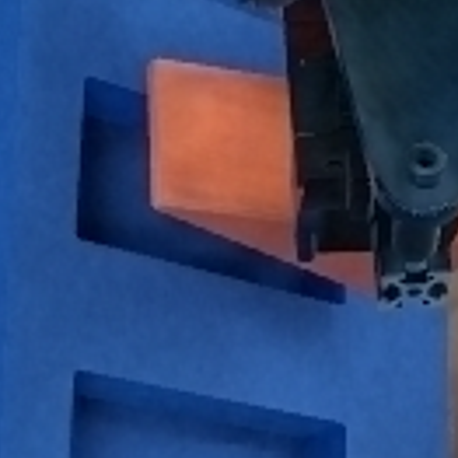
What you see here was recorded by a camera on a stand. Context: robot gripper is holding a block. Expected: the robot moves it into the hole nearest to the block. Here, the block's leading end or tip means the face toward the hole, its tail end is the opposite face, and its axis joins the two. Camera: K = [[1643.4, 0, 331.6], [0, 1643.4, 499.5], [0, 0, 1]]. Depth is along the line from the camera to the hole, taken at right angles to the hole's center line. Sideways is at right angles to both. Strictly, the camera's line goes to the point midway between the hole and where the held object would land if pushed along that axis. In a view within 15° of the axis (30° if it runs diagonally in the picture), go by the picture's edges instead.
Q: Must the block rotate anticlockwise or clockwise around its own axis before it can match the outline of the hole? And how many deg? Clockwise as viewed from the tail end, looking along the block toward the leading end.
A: anticlockwise, 2°

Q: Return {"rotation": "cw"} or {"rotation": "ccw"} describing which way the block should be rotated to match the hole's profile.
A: {"rotation": "ccw"}

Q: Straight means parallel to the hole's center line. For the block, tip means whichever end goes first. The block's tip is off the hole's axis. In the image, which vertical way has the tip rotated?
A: Down

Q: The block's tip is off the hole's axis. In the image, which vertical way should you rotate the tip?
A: Up

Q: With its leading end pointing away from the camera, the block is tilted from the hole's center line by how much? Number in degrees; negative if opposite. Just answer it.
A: -11
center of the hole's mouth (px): (219, 195)
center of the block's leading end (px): (274, 190)
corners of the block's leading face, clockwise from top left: (143, 62), (380, 173), (394, 307), (151, 210)
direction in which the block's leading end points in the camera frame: [-0.69, 0.32, 0.65]
